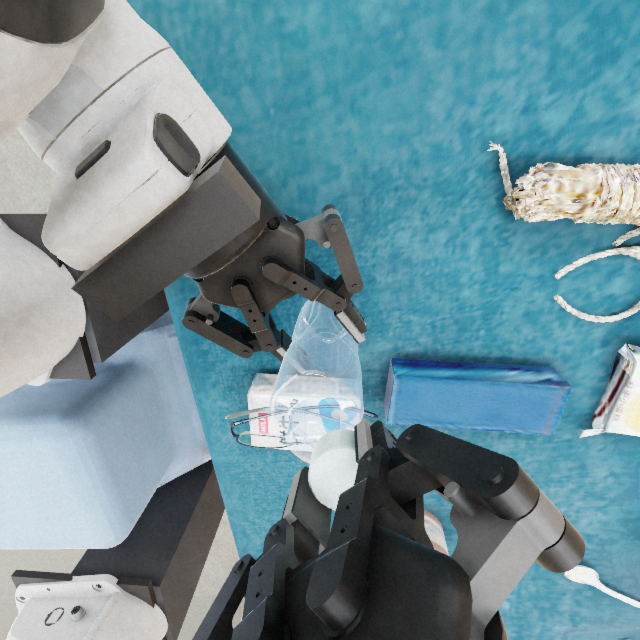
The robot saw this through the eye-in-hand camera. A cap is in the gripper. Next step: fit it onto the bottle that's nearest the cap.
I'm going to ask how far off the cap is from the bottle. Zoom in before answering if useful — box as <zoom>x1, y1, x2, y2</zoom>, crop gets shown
<zoom>240, 390, 450, 600</zoom>
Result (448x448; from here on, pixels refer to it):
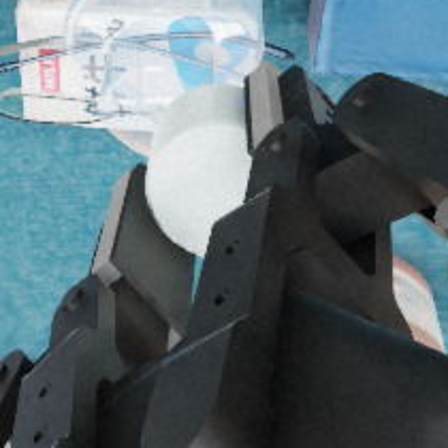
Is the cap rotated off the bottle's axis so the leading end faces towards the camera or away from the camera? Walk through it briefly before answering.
If it were straight, the cap would be seen about 42° from end-on
It's seen about 29° from end-on
Its rear end leans 42 - 29 = 13° towards the camera, so its leading end points away from the camera
Final answer: Away
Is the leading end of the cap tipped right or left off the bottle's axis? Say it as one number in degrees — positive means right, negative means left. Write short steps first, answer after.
Leading end at [223, 149]
10 mm back along its center line: [222, 172]
If it were straight, that would be at [222, 181]
The difference has a component of 0.8 px left
At about 4.39 px/mm, that's 0.8 / 4.39 = 0.2 mm
Its rear end leans asin(0.2 / 10) = 1° that way, so its leading end points right
Final answer: 1
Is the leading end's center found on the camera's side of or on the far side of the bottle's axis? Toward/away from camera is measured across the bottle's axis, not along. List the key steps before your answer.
Leading end at [223, 149], bottle at [154, 114]
Gap along the axis ≈ 5.7 mm
Pushed straight on, it lands at [223, 133]
Its miss has a component of 12.8 px away from the camera
Scale that way ≈ 3.24 px/mm
Offset = 12.8 / 3.24 = 4.0 mm
Final answer: Far side
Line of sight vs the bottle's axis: 41 deg
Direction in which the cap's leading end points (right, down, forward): [0.08, -0.16, 0.98]
